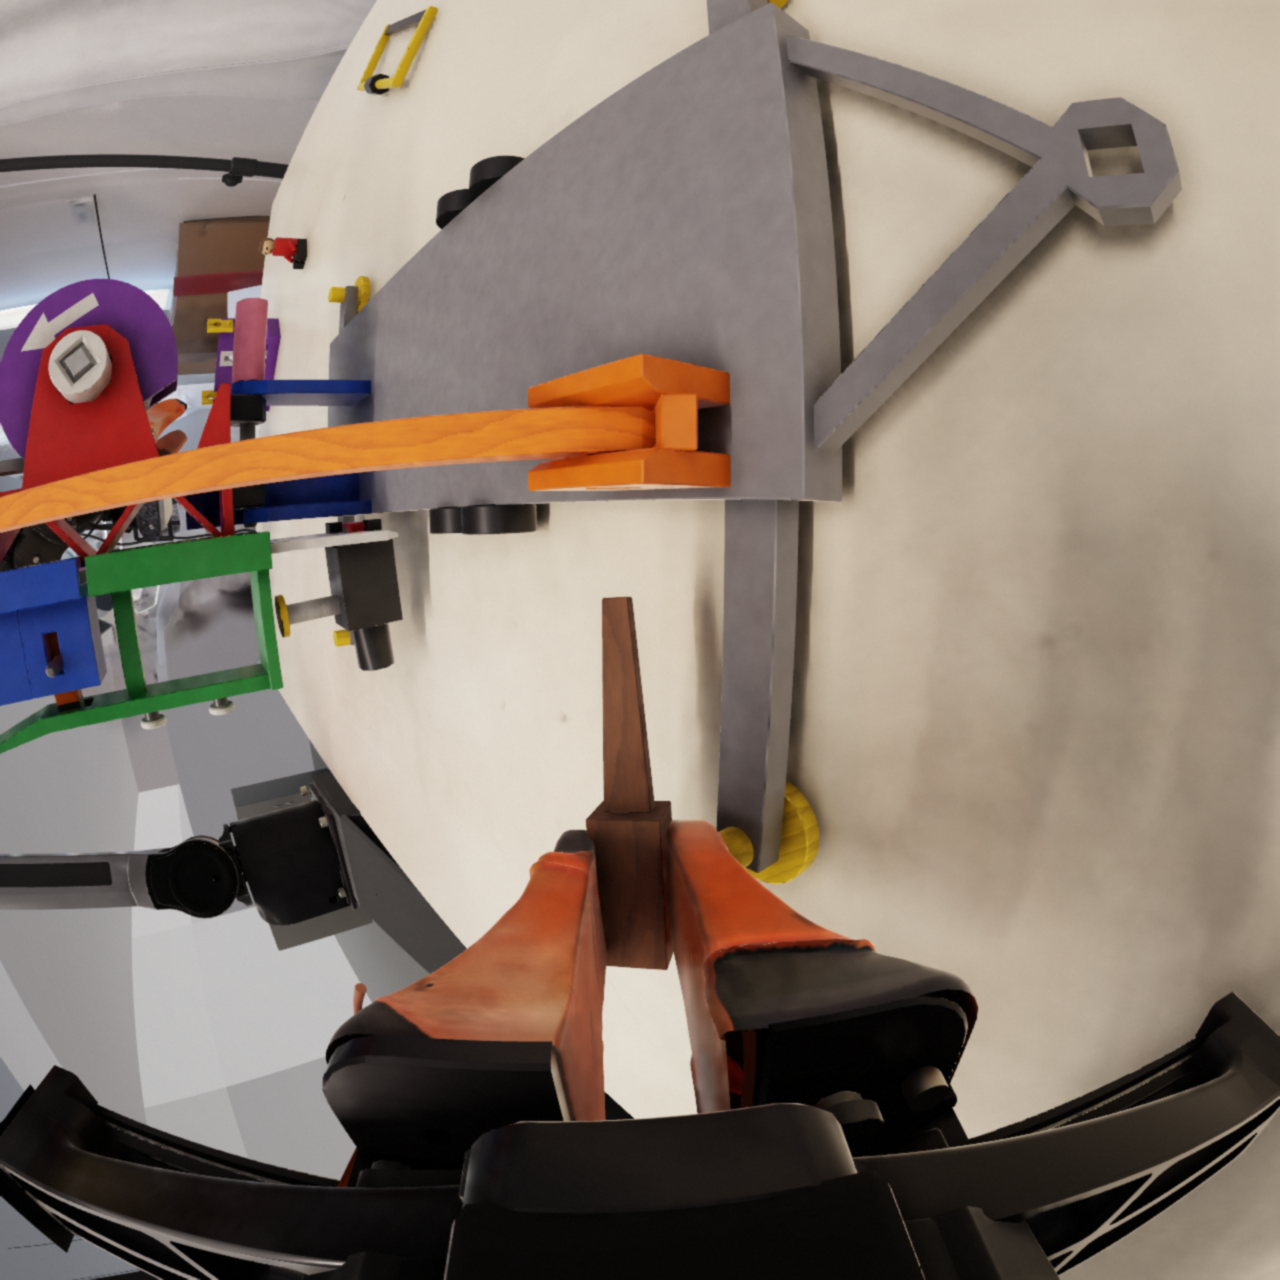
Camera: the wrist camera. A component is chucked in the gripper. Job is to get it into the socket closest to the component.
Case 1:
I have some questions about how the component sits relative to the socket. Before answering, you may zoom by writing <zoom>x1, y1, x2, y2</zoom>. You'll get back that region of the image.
<zoom>480, 450, 800, 770</zoom>
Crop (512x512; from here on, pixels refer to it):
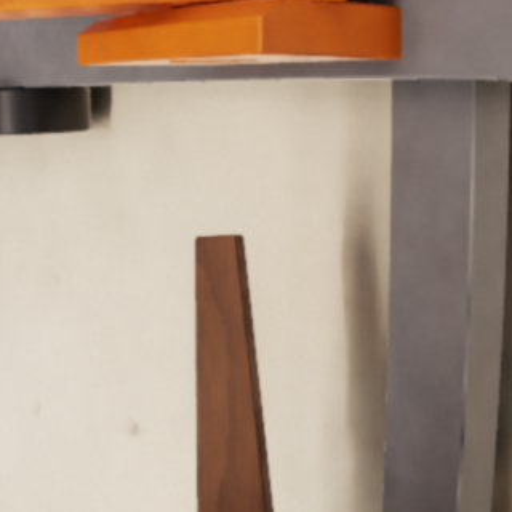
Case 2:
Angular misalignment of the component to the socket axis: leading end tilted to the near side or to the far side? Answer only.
Far side
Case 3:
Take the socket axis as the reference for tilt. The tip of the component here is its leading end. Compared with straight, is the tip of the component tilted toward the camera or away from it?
The tip is tilted 10° away from the camera.
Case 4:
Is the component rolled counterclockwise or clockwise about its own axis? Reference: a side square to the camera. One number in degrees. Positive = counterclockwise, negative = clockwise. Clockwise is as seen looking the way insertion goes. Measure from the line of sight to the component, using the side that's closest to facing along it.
14
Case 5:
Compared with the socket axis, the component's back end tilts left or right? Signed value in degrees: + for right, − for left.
1
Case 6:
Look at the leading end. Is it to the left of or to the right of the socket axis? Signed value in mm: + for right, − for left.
0.2
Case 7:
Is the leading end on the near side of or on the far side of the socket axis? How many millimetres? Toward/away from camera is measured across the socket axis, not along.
Unclear from this view: probably between 21.0 mm to the near side and 3.0 mm to the far side. I'd look again from closer, or from another side.
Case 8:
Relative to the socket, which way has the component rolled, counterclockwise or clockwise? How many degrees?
Counterclockwise, 15°
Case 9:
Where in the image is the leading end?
(219, 235)
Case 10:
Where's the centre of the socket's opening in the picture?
(212, 60)
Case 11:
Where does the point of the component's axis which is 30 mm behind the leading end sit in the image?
(234, 494)
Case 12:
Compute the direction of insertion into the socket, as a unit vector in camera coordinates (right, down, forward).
[-0.03, -0.98, -0.21]
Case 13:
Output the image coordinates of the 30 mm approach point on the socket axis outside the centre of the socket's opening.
(220, 322)
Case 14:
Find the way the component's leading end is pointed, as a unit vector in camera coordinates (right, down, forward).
[-0.05, -1.00, -0.04]
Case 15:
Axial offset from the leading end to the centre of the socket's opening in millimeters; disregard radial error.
19.9 mm
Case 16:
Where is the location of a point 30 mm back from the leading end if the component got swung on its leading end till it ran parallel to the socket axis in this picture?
(228, 481)
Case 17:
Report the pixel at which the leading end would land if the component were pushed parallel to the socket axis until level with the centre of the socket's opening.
(214, 60)
